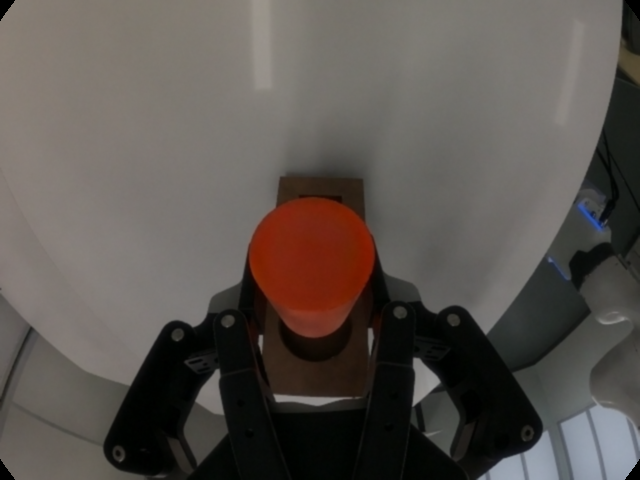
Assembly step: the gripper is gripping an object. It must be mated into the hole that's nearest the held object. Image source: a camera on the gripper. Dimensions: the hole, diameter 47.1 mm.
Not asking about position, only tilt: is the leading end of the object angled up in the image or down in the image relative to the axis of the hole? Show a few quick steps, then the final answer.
Leading end at [313, 302]
50 mm back along its center line: [312, 276]
If it were straight, that would be at [311, 282]
The difference has a component of 5.8 px up in the image
At about 2.11 px/mm, that's 5.8 / 2.11 = 2.7 mm
Its tail end leans asin(2.7 / 50) = 3° that way, so its leading end points down in the image
Final answer: down
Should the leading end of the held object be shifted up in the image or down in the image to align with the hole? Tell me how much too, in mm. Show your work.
Leading end at [313, 302], hole at [315, 325]
Gap along the axis ≈ 2.6 mm
Pushed straight in, it lands at [313, 302]
Its miss has a component of 22.2 px up in the image
Scale that way ≈ 1.54 px/mm
Offset = 22.2 / 1.54 = 14.4 mm
Final answer: down, 14.4 mm
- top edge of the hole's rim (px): [315, 289]
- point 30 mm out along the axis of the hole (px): [314, 319]
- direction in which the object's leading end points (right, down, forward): [-0.01, 0.45, 0.89]
